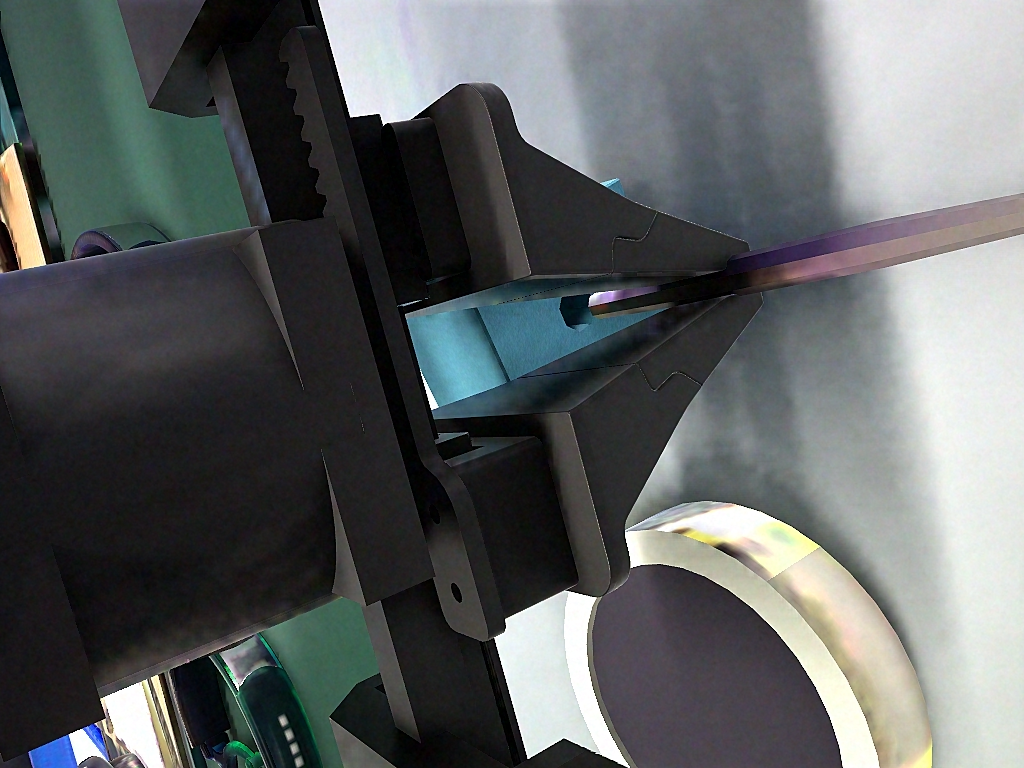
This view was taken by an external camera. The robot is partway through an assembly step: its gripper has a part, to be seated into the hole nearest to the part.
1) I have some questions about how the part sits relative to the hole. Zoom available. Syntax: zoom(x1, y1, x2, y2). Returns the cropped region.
zoom(510, 170, 700, 360)
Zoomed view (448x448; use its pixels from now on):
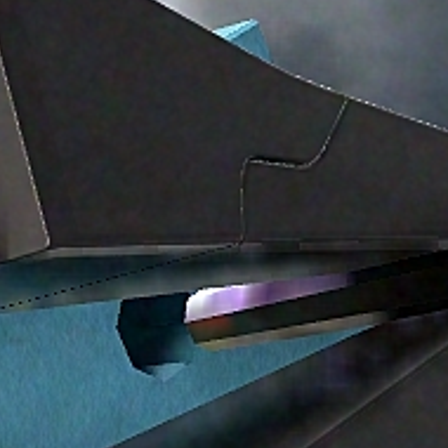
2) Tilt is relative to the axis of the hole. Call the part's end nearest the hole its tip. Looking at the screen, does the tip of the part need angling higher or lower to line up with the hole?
Higher
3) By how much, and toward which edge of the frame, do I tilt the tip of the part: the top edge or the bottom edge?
3.5° toward the top edge
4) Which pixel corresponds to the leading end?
(206, 320)
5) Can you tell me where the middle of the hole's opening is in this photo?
(159, 323)
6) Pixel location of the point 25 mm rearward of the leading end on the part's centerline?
(410, 276)
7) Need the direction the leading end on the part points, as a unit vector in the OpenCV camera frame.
[-0.63, 0.09, 0.77]
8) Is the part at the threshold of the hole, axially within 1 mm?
no
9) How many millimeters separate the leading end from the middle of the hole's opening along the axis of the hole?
7 mm
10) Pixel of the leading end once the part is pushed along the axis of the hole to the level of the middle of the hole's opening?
(158, 326)
